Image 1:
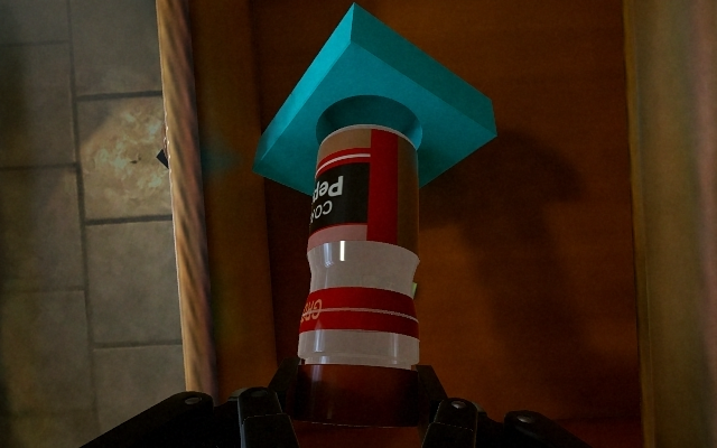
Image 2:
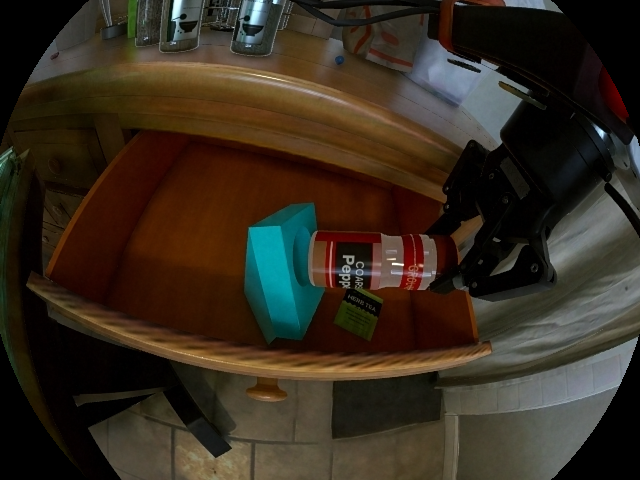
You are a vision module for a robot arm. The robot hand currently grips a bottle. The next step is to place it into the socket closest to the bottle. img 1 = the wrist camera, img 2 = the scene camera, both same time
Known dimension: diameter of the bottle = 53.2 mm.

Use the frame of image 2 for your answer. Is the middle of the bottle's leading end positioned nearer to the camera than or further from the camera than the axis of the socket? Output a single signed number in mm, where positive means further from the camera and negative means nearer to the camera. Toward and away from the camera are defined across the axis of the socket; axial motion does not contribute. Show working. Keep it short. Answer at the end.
Image 2: leading end at (313, 258), socket at (304, 256)
Image 1: leading end at (367, 152), socket at (368, 136)
Let g be the gap along the axis, d the offset away from image 2's camera, and s the offset downward in image 2
s ≈ 1.7 mm
In image 2 it looks 8.7 mm out along the axis: 0.94 g + 0.34 d = 8.7
In image 1 it looks 0.1 mm across the axis (right is positive): 0.55 d - 0.84 s = 0.1
Solving: g = 8.3 mm, d = 2.8 mm
Final answer: 2.8

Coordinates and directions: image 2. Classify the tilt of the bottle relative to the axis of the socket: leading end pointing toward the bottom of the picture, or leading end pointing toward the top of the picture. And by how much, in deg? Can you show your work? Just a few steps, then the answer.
Leading end at (313, 258)
50 mm back along its center line: (366, 260)
If it were straight, that would be at (366, 257)
The difference has a component of 3.0 px toward the bottom of the picture
At about 1.09 px/mm, that's 3.0 / 1.09 = 2.8 mm
Its tail end leans asin(2.8 / 50) = 3° that way, so its leading end points toward the top of the picture
Final answer: up, 3 degrees

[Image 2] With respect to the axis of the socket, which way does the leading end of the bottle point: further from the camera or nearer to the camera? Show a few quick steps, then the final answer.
If it were straight, the bottle would be seen about 73° from end-on
It's seen about 78° from end-on
Its tail end leans 78 - 73 = 5° further from the camera, so its leading end points nearer to the camera
Final answer: nearer

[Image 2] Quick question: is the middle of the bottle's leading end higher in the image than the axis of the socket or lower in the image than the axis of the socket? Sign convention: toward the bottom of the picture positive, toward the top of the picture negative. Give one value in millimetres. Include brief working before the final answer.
Leading end at (313, 258), socket at (304, 256)
Gap along the axis ≈ 8.2 mm
Pushed straight in, it lands at (305, 258)
Its miss has a component of 1.8 px toward the bottom of the picture
Scale that way ≈ 1.04 px/mm
Offset = 1.8 / 1.04 = 1.7 mm
Final answer: 1.7
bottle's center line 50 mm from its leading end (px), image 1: (363, 238)
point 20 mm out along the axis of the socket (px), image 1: (366, 165)
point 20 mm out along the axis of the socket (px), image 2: (324, 256)
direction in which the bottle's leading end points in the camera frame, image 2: [-0.98, -0.03, 0.18]
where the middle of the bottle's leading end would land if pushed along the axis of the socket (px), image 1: (368, 141)

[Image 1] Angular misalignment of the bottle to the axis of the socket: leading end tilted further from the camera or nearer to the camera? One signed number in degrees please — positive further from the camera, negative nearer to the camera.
-7

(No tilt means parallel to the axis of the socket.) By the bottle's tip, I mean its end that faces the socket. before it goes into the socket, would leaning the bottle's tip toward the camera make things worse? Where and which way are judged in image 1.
yes
